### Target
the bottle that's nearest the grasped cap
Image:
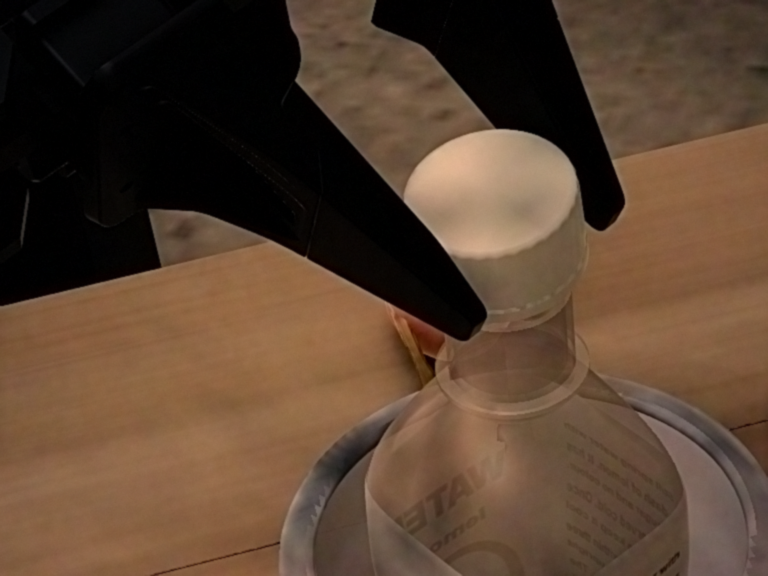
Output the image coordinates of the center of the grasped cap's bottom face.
(502, 258)
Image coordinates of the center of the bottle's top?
(505, 288)
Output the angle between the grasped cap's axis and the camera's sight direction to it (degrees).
42.8
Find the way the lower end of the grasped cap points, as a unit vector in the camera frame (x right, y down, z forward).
[0.18, 0.66, 0.73]
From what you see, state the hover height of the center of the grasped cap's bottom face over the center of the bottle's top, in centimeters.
0.43
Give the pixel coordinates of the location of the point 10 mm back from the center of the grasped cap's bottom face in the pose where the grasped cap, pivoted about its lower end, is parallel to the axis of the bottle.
(498, 216)
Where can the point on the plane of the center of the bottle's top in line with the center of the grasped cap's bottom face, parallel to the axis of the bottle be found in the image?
(504, 276)
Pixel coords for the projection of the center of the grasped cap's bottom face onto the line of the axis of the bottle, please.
(503, 270)
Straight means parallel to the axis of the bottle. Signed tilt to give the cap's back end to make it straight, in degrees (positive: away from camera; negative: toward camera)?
+9.2°
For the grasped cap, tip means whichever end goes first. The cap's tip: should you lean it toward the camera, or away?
toward
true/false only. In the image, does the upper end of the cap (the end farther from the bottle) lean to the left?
true
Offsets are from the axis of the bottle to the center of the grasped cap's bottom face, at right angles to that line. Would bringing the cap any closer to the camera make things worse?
No
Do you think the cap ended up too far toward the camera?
No
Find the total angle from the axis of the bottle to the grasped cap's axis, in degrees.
10.0
